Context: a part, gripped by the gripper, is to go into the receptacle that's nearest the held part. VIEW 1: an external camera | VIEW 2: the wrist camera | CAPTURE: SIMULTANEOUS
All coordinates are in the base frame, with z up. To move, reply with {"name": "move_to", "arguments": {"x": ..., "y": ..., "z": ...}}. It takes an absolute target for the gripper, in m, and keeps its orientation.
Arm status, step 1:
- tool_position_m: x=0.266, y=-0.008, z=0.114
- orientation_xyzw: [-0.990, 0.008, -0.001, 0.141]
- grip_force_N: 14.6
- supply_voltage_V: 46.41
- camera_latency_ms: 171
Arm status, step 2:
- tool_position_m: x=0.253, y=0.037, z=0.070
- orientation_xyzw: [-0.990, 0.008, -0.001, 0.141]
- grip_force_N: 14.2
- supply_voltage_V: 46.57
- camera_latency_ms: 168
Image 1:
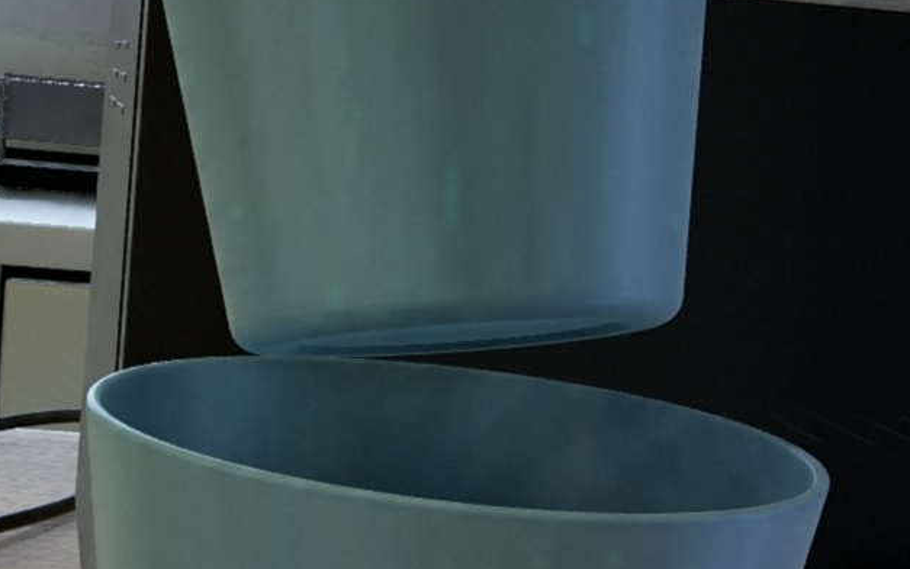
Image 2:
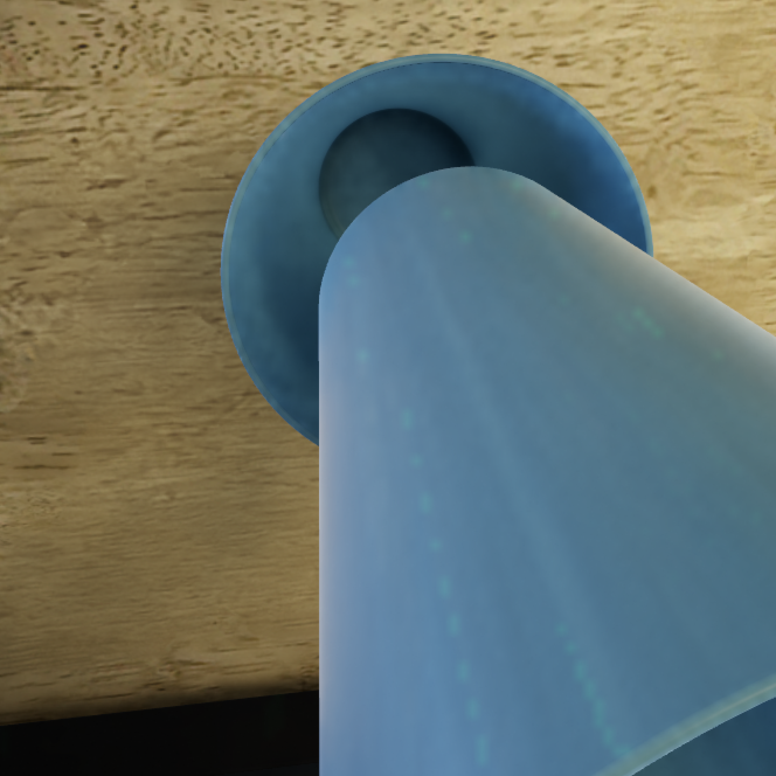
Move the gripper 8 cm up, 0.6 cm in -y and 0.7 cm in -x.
{"name": "move_to", "arguments": {"x": 0.246, "y": 0.031, "z": 0.150}}
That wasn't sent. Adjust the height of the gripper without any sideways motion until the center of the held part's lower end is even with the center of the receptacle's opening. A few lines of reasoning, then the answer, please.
Now at x=0.253, y=0.037, z=0.070
Move by x=0.000, y=0.000, z=-0.010
x: 0.253 + 0.000 = 0.253
y: 0.037 + 0.000 = 0.037
z: 0.070 - 0.010 = 0.060
Final answer: {"name": "move_to", "arguments": {"x": 0.253, "y": 0.037, "z": 0.060}}
